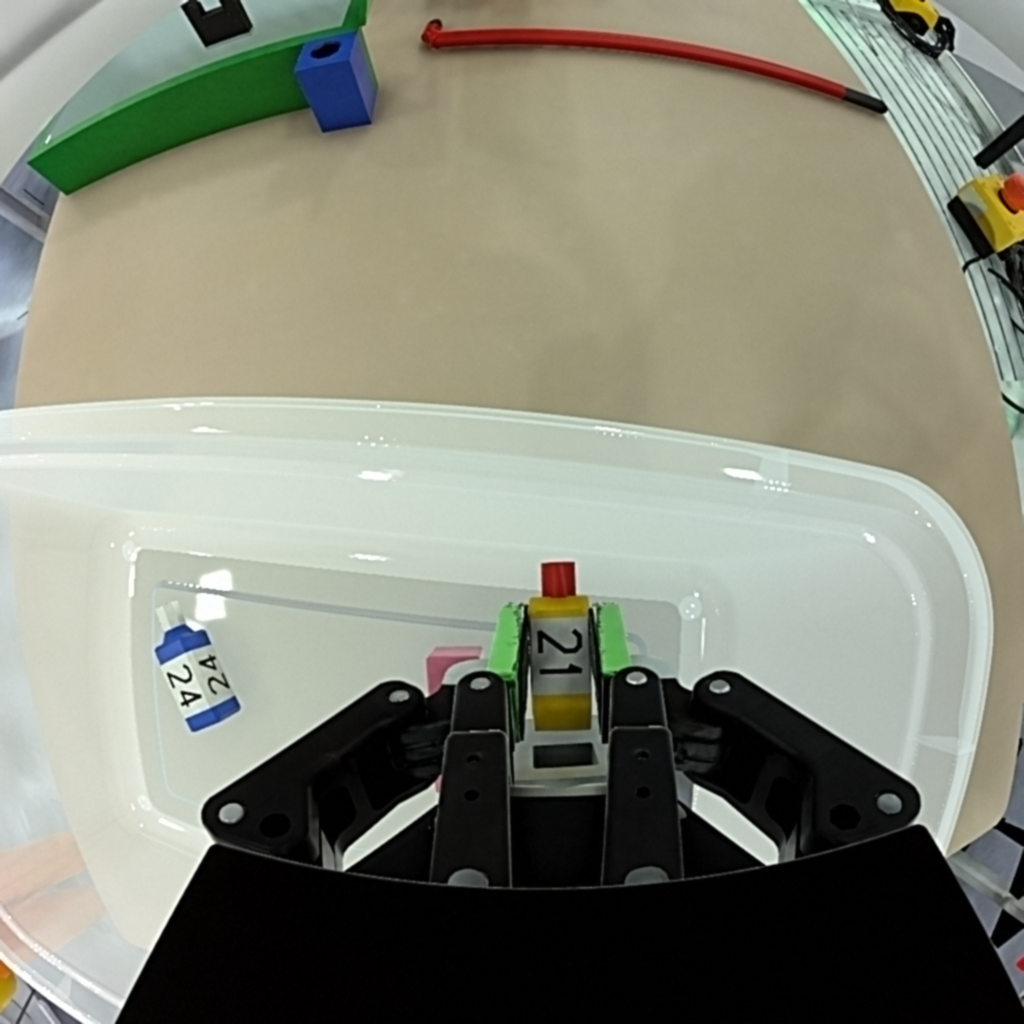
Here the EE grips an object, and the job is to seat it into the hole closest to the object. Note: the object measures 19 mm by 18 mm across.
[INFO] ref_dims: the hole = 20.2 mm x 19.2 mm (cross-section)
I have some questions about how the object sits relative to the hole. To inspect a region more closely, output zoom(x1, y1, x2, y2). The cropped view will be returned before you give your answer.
zoom(480, 510, 800, 830)
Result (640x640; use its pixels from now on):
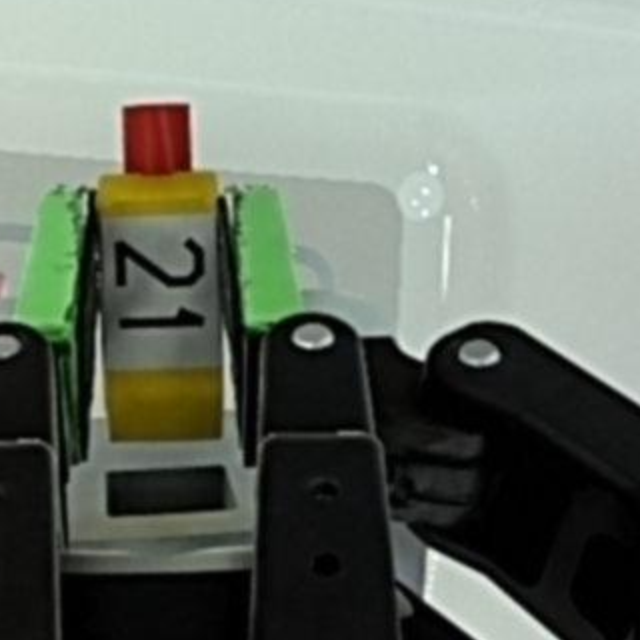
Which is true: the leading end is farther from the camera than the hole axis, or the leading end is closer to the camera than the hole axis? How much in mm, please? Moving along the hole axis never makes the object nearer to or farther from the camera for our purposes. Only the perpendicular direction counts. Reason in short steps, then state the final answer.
Leading end at (165, 441), hole at (168, 490)
Gap along the axis ≈ 6.4 mm
Pushed straight in, it lands at (166, 476)
Its miss has a component of 13.7 px farther from the camera
Scale that way ≈ 2.35 px/mm
Offset = 13.7 / 2.35 = 5.8 mm
Final answer: Farther, 5.8 mm
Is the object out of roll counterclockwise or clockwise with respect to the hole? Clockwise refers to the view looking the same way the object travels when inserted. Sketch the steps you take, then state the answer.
Across its leading end, its midline runs from (107, 442) to (223, 439)
Matched to the hole, that would run from (107, 444) to (222, 438)
So it's rolled about 5° clockwise
Final answer: Clockwise
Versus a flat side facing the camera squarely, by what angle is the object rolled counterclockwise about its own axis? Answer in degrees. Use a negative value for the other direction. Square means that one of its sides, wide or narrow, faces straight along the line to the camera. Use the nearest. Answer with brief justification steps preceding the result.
Across its leading end, its midline runs from (107, 442) to (223, 439)
Square to the camera, that would run from (107, 443) to (223, 439)
So it's rolled about 1° clockwise
Final answer: -1
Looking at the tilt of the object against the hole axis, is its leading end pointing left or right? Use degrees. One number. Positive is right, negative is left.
0
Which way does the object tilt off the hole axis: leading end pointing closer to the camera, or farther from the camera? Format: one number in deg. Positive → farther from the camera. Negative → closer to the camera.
-5
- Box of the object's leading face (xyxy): [106, 436, 223, 446]
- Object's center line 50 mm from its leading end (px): (157, 141)
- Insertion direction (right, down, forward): [0.04, 1.00, -0.07]
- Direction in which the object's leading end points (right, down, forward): [0.03, 0.99, -0.15]
